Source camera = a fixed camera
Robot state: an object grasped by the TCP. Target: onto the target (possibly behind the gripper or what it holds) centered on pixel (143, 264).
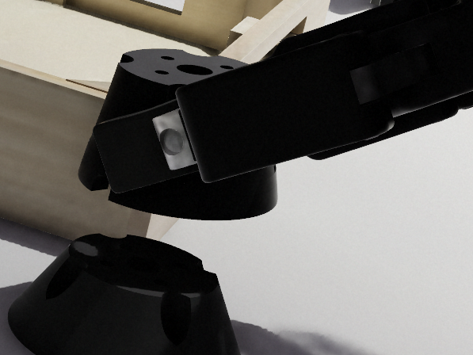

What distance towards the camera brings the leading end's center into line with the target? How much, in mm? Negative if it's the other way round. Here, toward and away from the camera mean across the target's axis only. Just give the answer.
19.3
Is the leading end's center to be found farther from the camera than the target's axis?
yes
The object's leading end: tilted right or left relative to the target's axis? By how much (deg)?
right, 5 degrees
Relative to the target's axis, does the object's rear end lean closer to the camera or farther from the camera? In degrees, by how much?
farther, 1 degree
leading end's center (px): [177, 185]
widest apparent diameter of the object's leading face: 201 px
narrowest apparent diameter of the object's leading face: 61 px
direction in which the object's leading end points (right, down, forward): [-0.13, 0.93, 0.34]
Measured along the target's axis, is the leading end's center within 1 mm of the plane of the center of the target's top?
no
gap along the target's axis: 20.8 mm
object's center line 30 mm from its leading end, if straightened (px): [200, 95]
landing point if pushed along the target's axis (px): [162, 246]
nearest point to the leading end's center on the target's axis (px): [158, 202]
